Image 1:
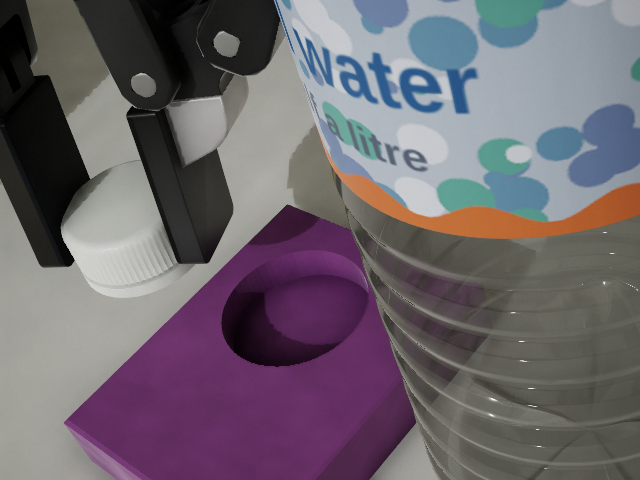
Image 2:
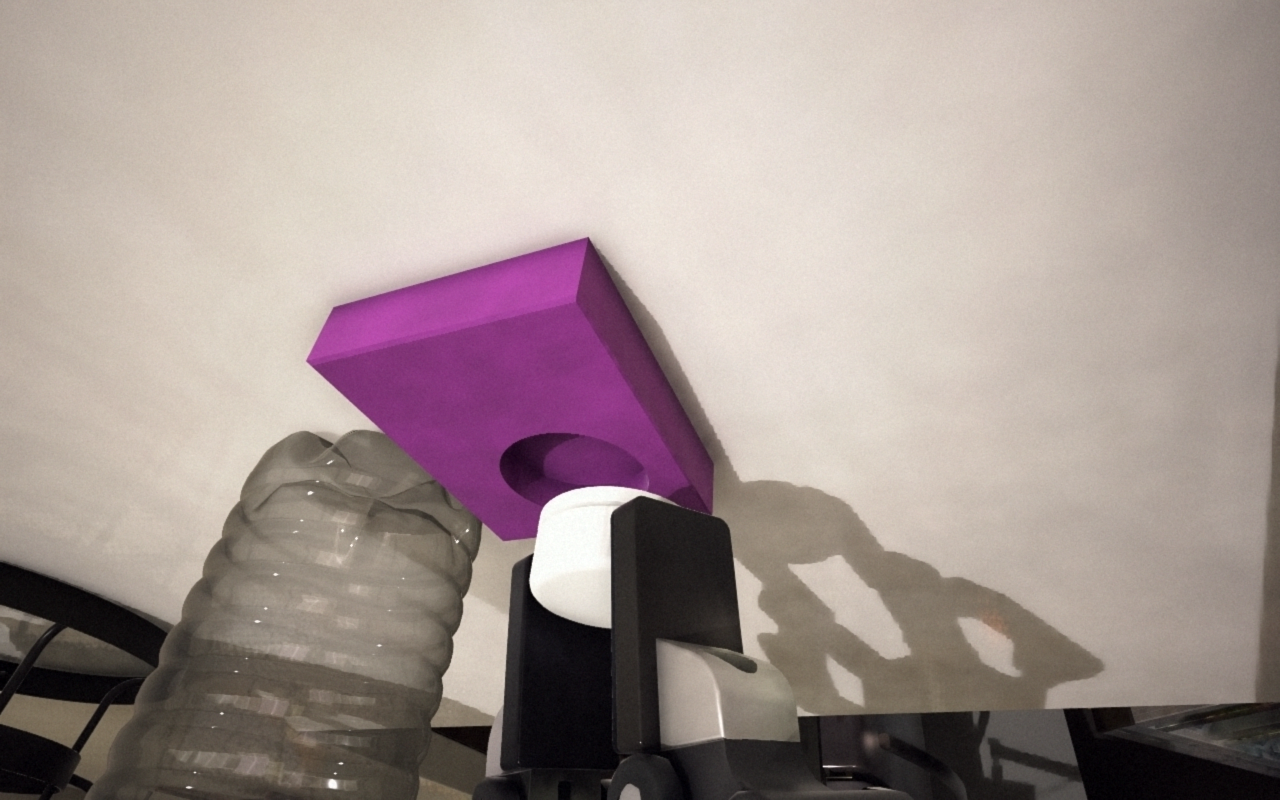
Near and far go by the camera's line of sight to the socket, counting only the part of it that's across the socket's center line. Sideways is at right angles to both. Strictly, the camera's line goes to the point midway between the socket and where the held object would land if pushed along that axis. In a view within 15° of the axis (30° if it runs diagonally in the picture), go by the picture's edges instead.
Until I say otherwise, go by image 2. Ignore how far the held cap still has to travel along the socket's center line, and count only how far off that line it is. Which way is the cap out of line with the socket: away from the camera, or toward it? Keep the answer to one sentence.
It is out of line toward the camera.
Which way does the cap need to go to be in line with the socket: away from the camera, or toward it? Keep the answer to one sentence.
It needs to go away from the camera.
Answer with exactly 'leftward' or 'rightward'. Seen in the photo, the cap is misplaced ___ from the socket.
rightward
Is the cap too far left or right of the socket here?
right
